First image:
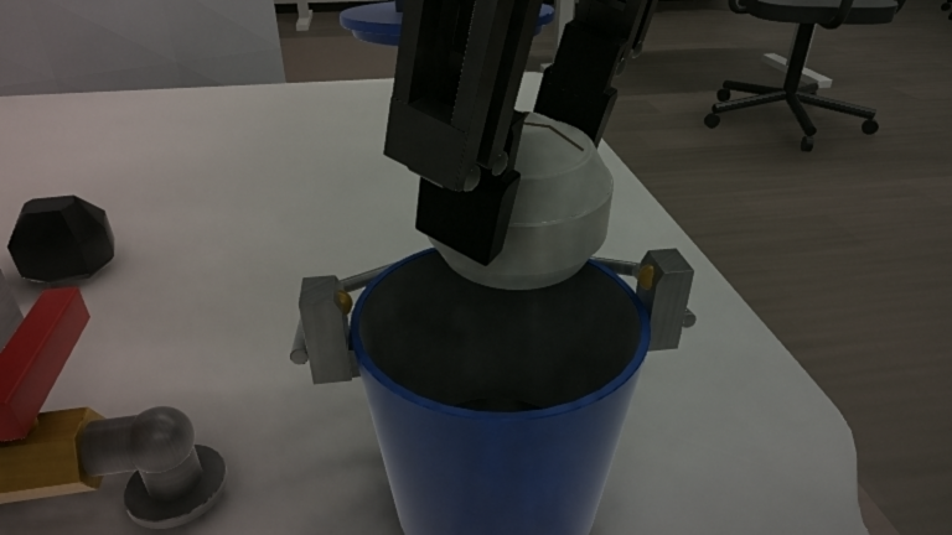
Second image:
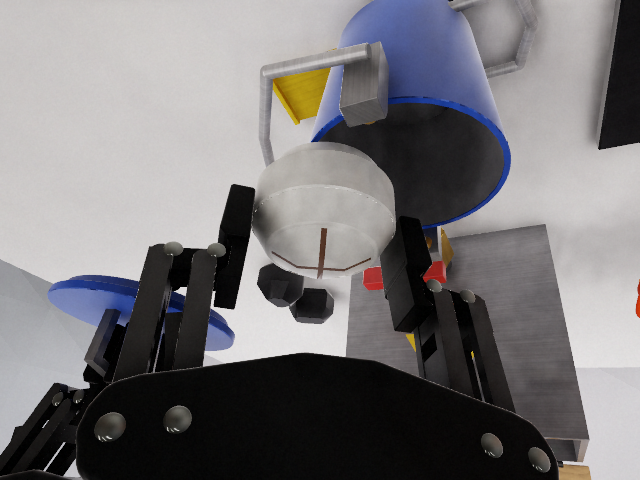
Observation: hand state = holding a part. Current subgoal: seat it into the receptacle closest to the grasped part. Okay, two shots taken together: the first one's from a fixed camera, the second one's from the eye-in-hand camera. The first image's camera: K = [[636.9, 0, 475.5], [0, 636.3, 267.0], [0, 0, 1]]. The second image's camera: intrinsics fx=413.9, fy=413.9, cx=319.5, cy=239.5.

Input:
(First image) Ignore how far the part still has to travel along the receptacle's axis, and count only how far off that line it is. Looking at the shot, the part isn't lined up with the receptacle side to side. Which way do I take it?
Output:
Left
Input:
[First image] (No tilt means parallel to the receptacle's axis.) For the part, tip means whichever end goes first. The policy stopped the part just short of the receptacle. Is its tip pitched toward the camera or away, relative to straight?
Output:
Its tip is pitched away from the camera.
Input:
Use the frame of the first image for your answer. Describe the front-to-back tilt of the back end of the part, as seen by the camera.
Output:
Leaning toward the camera
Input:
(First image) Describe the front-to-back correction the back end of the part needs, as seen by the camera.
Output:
Leaning away from the camera
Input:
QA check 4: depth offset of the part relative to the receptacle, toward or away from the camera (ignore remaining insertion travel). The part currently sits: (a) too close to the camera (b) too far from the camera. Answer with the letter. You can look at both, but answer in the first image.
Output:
b
